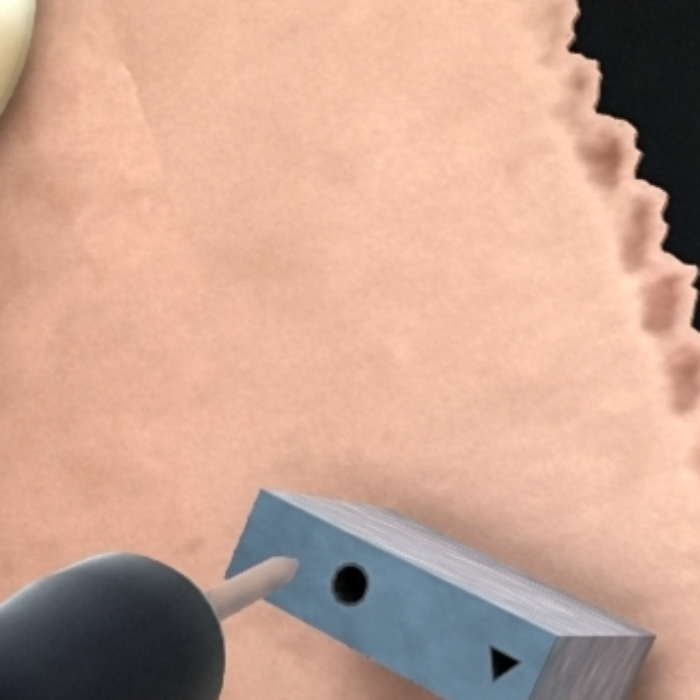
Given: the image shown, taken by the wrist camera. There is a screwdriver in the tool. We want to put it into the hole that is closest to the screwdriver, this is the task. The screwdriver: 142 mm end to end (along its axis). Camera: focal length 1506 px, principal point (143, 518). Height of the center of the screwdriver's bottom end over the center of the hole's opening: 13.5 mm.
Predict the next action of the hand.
Tilt the screwdriver's rear end 11° up in the image and 13° away from the camera, pivoting on its leading end. Move the screwdriver 2.5 mm down in the image and 1.8 mm towards the camera. Then guide it straight in.
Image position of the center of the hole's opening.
(350, 584)
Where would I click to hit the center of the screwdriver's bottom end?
(294, 562)
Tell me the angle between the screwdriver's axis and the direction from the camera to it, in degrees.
19°
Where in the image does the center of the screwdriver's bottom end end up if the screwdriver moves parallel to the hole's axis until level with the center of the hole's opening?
(339, 566)
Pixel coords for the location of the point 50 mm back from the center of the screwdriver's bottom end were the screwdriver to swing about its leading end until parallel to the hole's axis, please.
(75, 544)
